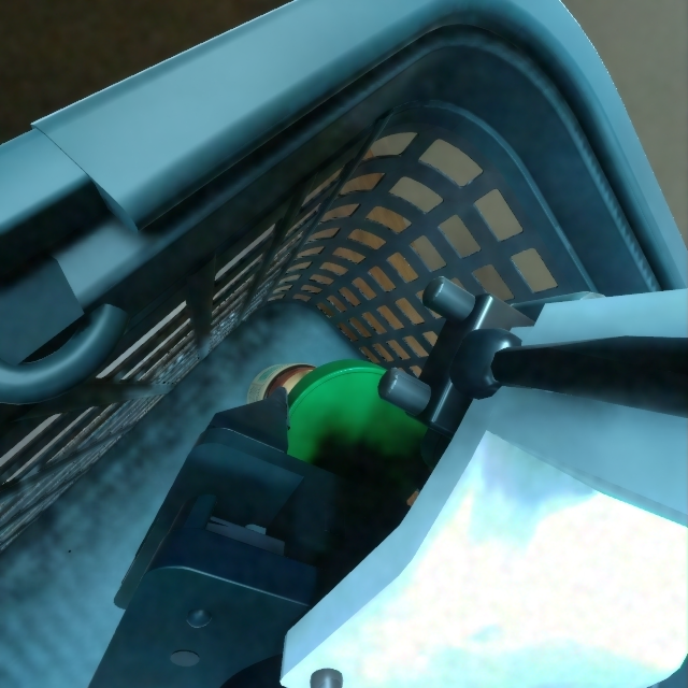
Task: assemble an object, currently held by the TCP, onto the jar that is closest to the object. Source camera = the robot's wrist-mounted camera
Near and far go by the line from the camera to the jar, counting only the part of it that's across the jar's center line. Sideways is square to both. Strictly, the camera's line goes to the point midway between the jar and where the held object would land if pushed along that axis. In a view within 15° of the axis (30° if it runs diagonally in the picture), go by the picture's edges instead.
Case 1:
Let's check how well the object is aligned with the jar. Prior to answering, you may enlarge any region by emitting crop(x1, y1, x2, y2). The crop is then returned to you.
crop(110, 310, 420, 620)
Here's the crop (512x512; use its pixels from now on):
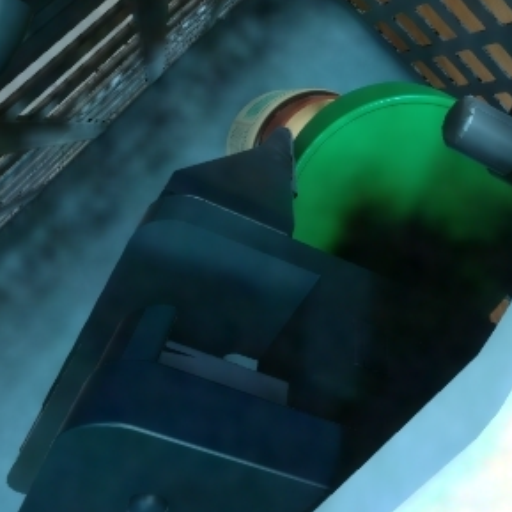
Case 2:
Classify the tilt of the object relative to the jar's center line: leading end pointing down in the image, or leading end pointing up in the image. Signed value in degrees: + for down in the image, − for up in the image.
-13.7
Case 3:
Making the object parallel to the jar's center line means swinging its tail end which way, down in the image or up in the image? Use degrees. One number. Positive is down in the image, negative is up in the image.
-13.7
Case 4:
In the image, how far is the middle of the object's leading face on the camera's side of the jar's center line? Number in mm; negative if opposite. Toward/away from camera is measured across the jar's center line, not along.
14.9
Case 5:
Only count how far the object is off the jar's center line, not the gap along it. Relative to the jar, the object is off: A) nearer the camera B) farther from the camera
A
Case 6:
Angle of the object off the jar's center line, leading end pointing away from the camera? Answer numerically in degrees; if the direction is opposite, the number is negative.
12.3
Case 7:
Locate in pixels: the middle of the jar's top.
(333, 161)
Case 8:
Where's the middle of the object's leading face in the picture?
(393, 197)
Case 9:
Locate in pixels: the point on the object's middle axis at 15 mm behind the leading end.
(406, 217)
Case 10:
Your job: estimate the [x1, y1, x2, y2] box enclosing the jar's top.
[268, 95, 390, 228]
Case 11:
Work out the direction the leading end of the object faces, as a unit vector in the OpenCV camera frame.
[-0.20, -0.07, 0.98]
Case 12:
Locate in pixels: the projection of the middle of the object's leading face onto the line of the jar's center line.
(440, 192)
